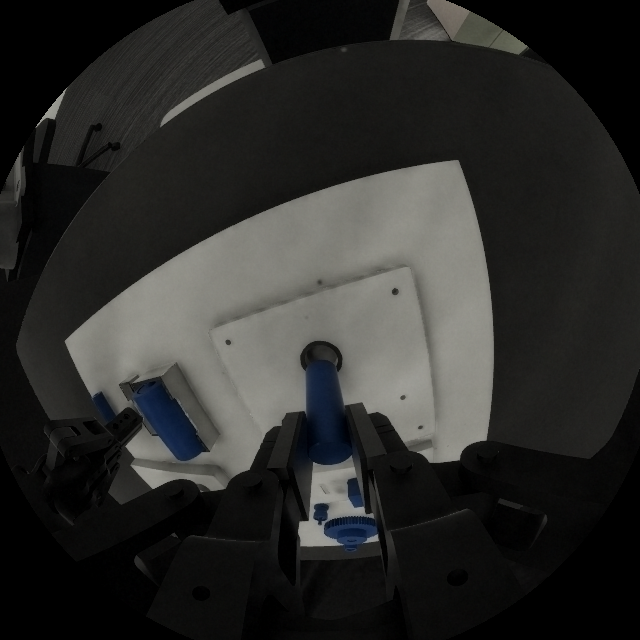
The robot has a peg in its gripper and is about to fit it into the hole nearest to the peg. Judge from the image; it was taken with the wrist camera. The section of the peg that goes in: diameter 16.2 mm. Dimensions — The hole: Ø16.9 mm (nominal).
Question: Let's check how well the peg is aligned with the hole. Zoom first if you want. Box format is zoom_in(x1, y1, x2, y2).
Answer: zoom_in(240, 310, 420, 490)
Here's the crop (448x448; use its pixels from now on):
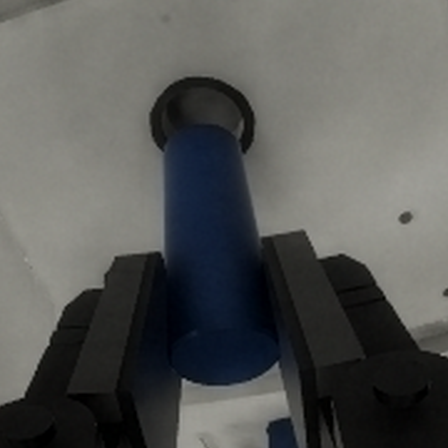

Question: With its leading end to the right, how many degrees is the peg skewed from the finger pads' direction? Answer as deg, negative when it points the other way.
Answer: 0

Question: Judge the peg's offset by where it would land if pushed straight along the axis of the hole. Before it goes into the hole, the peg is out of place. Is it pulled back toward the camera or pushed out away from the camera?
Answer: Pushed out

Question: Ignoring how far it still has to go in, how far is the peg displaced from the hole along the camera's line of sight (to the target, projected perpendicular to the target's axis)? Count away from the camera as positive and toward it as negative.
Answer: +4.5 mm

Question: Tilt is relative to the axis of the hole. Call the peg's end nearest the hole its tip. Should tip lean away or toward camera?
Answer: away

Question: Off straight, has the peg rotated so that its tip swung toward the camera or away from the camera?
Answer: Toward the camera

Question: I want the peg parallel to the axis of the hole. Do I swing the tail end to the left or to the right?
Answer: left

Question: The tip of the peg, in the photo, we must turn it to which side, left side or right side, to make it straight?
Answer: right

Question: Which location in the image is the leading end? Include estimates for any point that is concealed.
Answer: x=202, y=154

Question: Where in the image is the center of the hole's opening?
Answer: x=201, y=125

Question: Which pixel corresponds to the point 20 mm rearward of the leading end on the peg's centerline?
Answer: x=209, y=221

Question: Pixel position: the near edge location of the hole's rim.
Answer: x=207, y=87

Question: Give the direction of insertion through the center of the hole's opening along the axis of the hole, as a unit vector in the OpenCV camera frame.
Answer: [0.08, -0.31, 0.95]

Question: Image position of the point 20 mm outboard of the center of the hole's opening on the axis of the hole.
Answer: x=193, y=177

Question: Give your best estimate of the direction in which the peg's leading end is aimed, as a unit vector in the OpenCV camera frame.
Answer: [-0.06, -0.41, 0.91]

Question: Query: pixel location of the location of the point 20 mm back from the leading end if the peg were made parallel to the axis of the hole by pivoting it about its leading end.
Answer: x=193, y=212

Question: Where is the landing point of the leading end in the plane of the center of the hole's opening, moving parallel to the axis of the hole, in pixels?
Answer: x=203, y=144
